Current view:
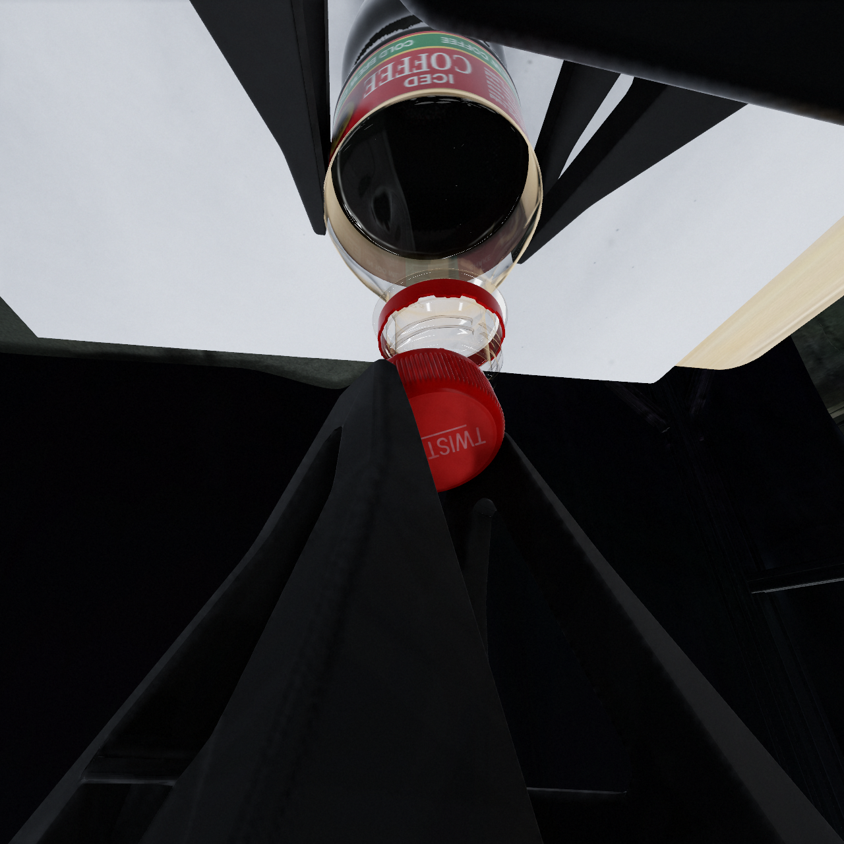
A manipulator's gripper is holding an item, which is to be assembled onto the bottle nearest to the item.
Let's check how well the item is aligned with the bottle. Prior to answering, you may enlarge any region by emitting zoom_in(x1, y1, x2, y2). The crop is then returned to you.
zoom_in(330, 290, 580, 540)
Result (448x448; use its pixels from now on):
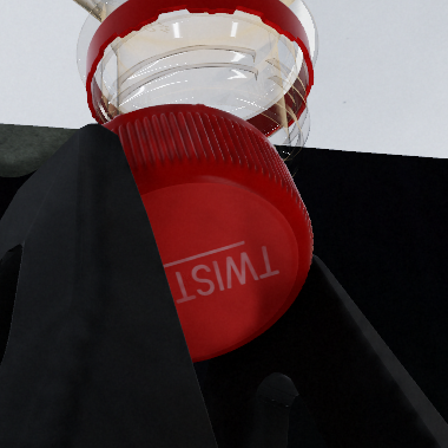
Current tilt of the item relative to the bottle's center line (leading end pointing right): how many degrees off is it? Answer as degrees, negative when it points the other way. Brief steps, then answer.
Leading end at [167, 211]
10 mm back along its center line: [182, 264]
If it were straight, that would be at [170, 286]
The difference has a component of 13.5 px right
At about 8.88 px/mm, that's 13.5 / 8.88 = 1.5 mm
Its tail end leans asin(1.5 / 10) = 9° that way, so its leading end points left
=> -9
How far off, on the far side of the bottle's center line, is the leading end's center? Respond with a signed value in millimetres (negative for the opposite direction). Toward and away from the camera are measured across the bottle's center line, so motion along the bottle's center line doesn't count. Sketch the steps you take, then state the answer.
Leading end at [167, 211], bottle at [204, 162]
Gap along the axis ≈ 6.9 mm
Pushed straight on, it lands at [165, 164]
Its miss has a component of 0.1 px away from the camera
Scale that way ≈ 4.6 px/mm
Offset = 0.1 / 4.6 = 0.0 mm
=> 0.0
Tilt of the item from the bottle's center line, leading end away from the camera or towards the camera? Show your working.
If it were straight, the item would be seen about 59° from end-on
It's seen about 37° from end-on
Its tail end leans 59 - 37 = 22° towards the camera, so its leading end points away from the camera
=> Away
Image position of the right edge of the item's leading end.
[287, 194]
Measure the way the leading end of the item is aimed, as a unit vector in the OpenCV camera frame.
[-0.16, -0.61, 0.78]
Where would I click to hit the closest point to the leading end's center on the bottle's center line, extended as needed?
[207, 209]
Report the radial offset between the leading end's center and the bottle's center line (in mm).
4.8
